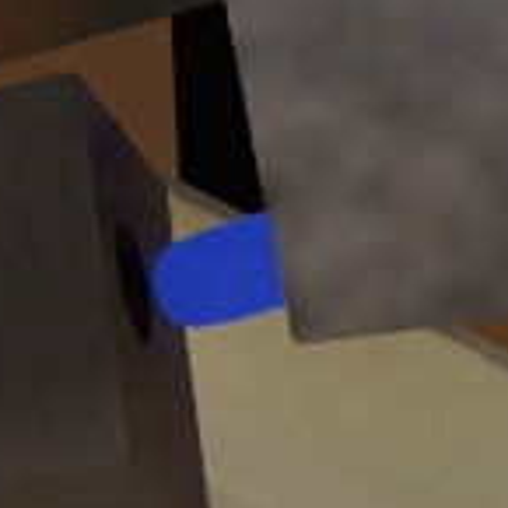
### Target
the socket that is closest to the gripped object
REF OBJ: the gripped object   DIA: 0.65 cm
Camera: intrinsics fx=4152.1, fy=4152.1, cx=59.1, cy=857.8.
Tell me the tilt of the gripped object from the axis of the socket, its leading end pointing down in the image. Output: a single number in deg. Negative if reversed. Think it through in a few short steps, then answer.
Leading end at (160, 292)
10 mm back along its center line: (302, 251)
If it were straight, that would be at (305, 261)
The difference has a component of 10.1 px up in the image
At about 15.16 px/mm, that's 10.1 / 15.16 = 0.7 mm
Its rear end leans asin(0.7 / 10) = 4° that way, so its leading end points down in the image
Final answer: 4
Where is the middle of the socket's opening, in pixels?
(133, 282)
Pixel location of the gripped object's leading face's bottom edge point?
(172, 334)
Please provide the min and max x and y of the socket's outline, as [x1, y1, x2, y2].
[115, 218, 152, 345]
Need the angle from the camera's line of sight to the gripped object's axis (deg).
78
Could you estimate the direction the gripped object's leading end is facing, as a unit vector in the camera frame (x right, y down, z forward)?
[-0.93, 0.23, 0.27]
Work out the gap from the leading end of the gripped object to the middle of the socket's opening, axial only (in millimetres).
1.0
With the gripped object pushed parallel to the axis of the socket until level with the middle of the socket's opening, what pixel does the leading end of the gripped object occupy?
(146, 295)
